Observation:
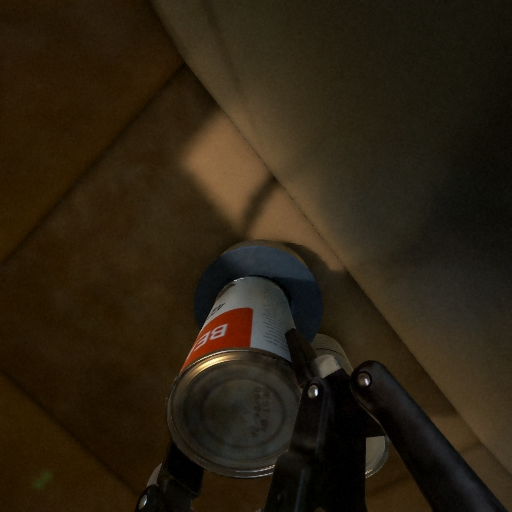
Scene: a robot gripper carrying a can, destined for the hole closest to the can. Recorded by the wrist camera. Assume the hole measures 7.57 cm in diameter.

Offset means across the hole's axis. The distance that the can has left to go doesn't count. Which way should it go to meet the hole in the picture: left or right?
Right
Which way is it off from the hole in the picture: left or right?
Left
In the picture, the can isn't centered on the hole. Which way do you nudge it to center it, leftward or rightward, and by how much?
Rightward, 4.5 mm
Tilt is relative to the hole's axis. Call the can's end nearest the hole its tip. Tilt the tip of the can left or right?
Right
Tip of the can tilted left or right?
Left
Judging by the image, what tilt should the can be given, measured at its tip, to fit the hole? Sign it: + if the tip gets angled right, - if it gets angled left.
3°
